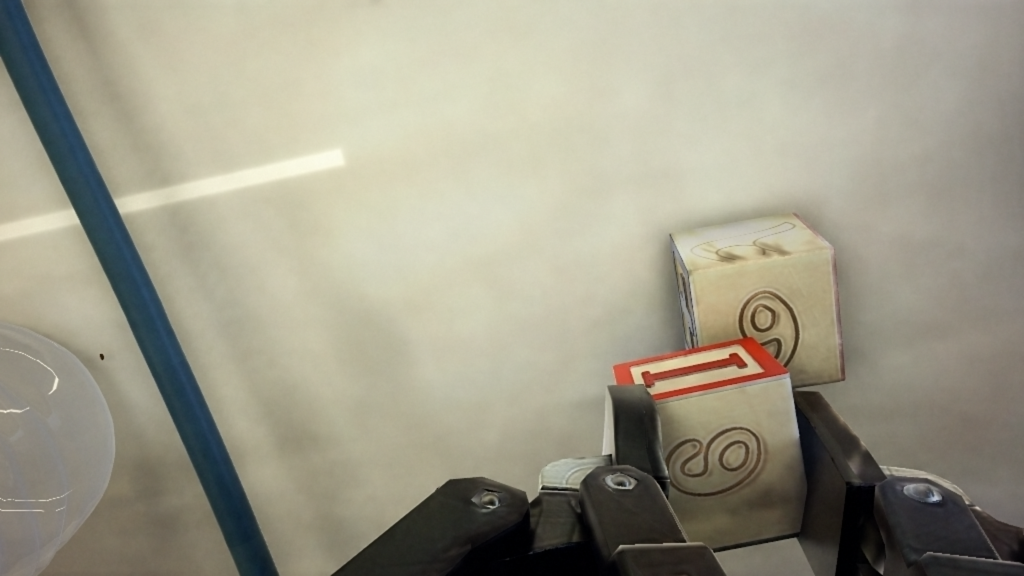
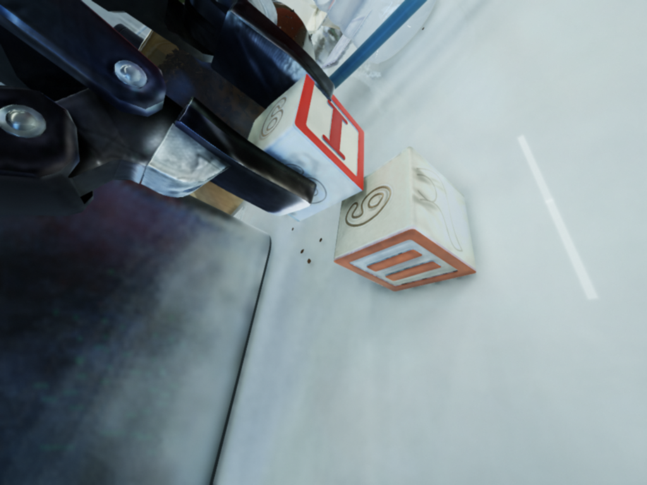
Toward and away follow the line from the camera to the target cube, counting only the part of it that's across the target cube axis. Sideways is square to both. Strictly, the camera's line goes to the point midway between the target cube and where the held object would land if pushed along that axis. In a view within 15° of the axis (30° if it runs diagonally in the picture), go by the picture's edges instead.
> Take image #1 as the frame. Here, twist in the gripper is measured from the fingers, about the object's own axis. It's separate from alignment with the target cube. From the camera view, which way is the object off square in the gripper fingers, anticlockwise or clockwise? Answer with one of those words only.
anticlockwise
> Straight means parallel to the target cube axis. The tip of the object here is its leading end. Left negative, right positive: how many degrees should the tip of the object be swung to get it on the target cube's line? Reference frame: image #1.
4.2°
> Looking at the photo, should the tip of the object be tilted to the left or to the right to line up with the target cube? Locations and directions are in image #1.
To the right.
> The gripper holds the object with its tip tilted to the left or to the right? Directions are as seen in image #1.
The tip is tilted to the left.
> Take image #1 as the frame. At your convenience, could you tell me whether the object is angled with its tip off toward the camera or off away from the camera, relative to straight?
Away
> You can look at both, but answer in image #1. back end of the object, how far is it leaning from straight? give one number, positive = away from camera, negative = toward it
-7.5°
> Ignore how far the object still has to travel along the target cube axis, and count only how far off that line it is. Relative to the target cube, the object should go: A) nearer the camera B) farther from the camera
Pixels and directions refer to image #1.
A
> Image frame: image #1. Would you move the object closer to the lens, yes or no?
Yes
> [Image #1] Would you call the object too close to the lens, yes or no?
No
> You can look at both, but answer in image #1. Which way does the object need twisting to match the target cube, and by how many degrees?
Clockwise, 1.5°
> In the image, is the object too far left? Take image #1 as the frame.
Yes
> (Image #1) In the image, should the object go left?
No
